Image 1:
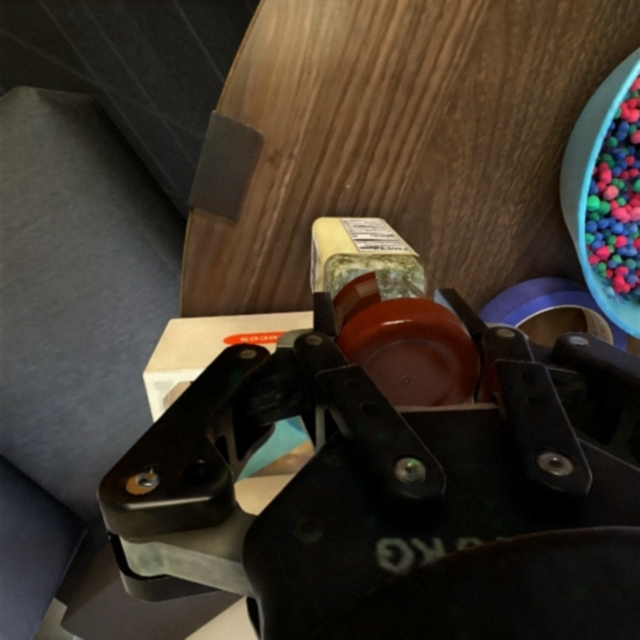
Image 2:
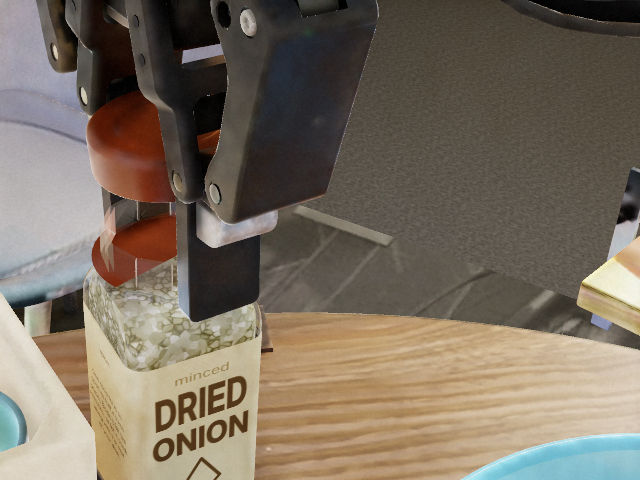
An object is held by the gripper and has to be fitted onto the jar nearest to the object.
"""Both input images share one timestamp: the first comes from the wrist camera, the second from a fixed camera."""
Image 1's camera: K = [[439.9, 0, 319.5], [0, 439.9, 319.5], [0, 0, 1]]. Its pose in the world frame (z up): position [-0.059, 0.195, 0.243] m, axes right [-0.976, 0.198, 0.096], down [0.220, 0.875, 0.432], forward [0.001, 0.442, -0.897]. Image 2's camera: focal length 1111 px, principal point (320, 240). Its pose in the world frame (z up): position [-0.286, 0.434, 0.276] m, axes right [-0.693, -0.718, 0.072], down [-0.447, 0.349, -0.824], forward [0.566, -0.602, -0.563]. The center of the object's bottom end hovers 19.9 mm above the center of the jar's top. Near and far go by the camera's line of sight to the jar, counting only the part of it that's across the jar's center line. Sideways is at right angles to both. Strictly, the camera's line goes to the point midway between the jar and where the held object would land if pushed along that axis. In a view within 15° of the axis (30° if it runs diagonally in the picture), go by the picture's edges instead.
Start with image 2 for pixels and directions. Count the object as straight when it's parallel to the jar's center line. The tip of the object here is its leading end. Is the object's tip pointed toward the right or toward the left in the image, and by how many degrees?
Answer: Toward the right, 6.1°

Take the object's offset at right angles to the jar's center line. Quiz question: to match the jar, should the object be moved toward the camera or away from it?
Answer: Toward it

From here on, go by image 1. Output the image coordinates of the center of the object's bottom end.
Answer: (399, 357)

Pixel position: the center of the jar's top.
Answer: (387, 334)

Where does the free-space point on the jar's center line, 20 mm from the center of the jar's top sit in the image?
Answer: (401, 362)

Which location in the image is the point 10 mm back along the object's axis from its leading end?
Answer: (405, 376)

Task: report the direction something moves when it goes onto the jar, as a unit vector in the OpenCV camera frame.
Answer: [-0.10, -0.43, 0.90]

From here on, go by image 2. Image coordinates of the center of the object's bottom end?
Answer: (175, 159)

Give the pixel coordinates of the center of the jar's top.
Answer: (170, 224)

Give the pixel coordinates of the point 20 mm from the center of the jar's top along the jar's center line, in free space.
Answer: (170, 162)

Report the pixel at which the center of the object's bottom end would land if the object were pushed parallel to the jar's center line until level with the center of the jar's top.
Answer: (175, 221)

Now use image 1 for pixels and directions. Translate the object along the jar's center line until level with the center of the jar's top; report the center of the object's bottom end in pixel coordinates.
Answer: (385, 329)
